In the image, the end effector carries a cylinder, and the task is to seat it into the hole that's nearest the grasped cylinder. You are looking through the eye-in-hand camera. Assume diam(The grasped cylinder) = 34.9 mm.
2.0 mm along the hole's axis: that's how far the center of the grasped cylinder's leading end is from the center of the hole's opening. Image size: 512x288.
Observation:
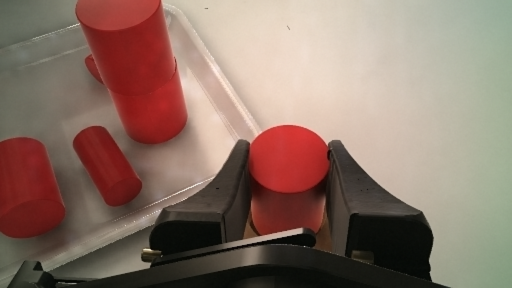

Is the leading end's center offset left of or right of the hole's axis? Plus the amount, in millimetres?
right, 0.7 mm
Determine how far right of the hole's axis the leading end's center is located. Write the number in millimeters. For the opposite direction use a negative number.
0.7
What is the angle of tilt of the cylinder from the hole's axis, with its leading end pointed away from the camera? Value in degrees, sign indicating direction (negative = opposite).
0
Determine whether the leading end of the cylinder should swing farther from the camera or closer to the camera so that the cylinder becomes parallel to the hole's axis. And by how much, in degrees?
0 deg
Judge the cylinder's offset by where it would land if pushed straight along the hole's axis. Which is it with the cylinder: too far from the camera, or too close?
Too close to the camera, 3.6 mm.
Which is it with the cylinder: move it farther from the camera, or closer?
Move it farther from the camera, 3.6 mm.
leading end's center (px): (287, 213)
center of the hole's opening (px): (286, 209)
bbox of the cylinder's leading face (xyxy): [252, 184, 322, 246]
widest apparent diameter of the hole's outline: 81 px
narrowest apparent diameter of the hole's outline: 71 px
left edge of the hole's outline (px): (246, 206)
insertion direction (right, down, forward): [0.02, 0.59, 0.80]
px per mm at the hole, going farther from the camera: 1.8
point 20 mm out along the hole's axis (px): (287, 188)
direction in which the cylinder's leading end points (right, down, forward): [0.04, 0.60, 0.80]
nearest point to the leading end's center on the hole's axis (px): (286, 207)
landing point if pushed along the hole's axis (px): (287, 215)
